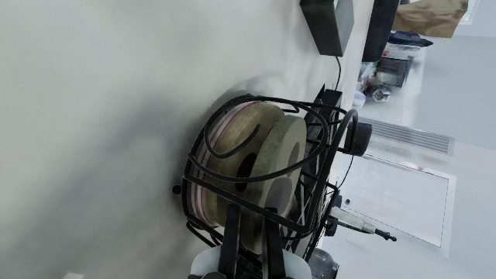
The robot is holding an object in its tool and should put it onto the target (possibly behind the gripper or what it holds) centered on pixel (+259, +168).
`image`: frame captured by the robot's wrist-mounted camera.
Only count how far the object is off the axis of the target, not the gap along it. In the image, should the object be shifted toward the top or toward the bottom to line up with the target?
Toward the top
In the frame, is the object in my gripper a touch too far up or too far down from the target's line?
down
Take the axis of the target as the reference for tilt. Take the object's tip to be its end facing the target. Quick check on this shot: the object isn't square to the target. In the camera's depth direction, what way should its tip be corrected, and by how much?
Away from the camera, 3.5°
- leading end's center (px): (273, 180)
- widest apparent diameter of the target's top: 133 px
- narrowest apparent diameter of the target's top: 53 px
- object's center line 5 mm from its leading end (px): (279, 182)
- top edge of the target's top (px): (283, 110)
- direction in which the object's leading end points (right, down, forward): [-0.88, -0.25, 0.41]
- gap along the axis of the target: 13.8 mm
